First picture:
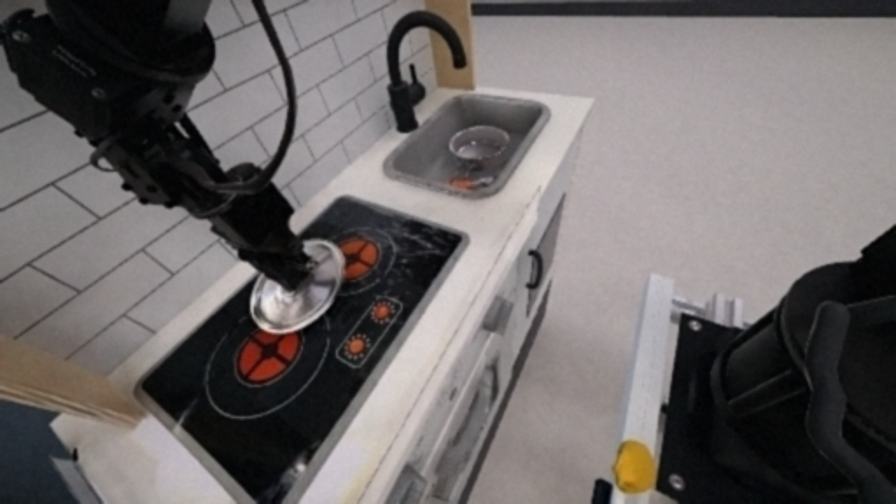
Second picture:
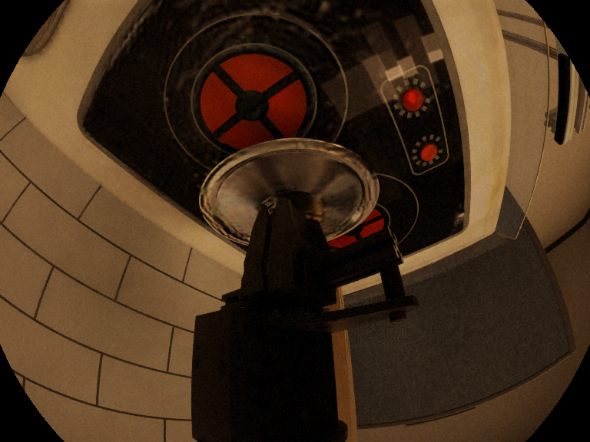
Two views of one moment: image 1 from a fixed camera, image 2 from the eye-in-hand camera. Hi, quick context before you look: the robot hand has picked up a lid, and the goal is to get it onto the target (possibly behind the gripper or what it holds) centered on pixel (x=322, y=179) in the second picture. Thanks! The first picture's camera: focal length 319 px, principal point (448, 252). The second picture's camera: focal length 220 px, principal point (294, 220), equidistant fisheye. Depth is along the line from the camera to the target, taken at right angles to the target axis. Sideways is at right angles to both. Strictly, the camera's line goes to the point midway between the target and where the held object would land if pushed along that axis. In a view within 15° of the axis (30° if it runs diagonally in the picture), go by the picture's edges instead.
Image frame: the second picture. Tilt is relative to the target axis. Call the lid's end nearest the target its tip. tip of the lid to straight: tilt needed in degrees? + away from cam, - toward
+9.7°

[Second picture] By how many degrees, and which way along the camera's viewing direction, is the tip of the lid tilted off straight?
9.7° toward the camera

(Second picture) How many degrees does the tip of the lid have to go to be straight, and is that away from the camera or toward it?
9.7°, away from the camera

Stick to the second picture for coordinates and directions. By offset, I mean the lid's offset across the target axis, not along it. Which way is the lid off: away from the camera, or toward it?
away

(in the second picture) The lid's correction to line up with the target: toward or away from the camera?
Toward

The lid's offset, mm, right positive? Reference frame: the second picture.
-20 mm

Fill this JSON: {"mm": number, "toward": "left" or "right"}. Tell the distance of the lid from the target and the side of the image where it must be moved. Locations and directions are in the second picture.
{"mm": 20, "toward": "right"}

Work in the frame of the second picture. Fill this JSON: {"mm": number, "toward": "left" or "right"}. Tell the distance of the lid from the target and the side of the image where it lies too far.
{"mm": 20, "toward": "left"}

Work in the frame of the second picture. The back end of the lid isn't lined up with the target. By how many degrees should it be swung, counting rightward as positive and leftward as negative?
-2.3°
